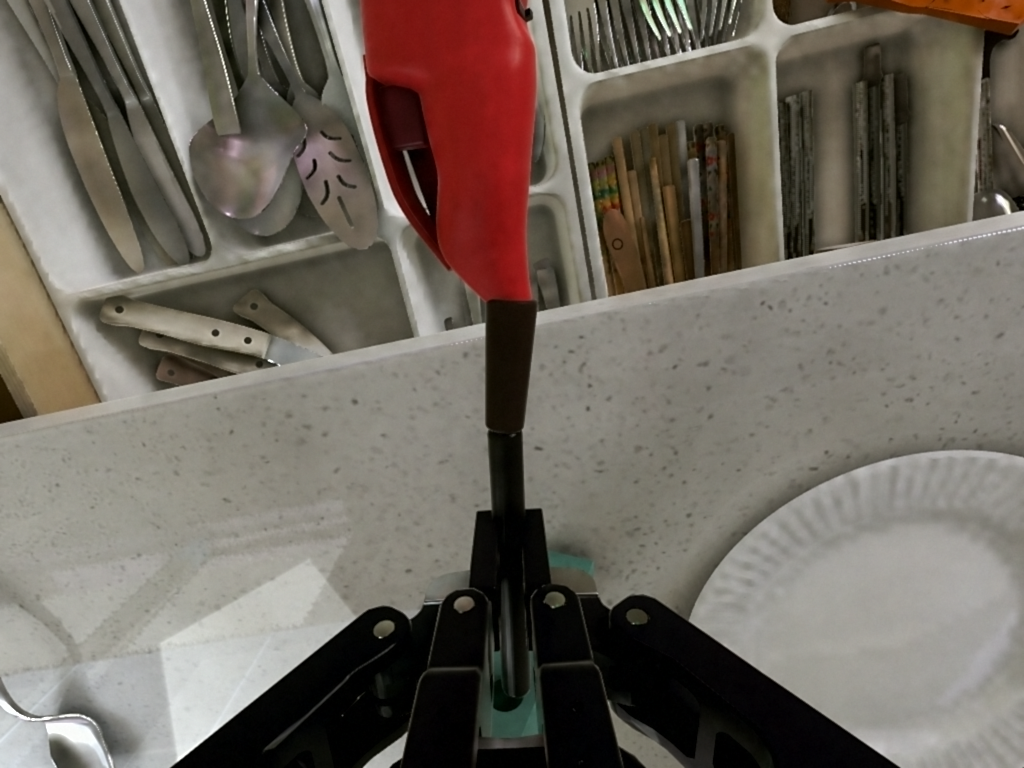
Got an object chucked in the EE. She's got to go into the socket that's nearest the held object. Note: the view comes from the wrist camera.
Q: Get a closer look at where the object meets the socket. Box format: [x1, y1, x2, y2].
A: [440, 620, 580, 760]
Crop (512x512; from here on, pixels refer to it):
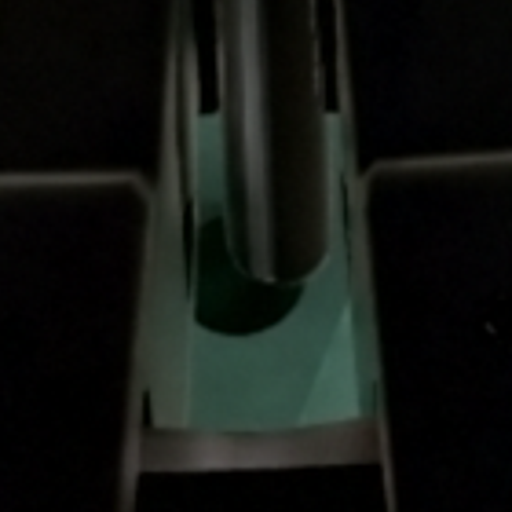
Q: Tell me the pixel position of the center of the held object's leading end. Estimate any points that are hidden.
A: (280, 247)
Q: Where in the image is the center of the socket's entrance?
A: (239, 272)
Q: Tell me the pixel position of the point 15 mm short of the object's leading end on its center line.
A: (274, 129)
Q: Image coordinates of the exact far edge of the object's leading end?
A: (278, 201)
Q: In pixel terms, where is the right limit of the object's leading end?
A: (333, 243)
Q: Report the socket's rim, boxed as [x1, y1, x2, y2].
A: [172, 212, 307, 336]
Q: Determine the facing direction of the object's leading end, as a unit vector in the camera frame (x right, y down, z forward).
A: [0.04, 0.95, 0.31]
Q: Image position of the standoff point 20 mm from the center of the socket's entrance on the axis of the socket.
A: (232, 114)
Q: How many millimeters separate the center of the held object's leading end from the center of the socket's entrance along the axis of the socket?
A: 2.7 mm
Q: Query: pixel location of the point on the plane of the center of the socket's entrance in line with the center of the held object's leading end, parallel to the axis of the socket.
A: (281, 268)
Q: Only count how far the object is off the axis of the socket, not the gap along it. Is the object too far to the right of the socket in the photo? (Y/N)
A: Y
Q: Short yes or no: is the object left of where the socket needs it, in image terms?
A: No
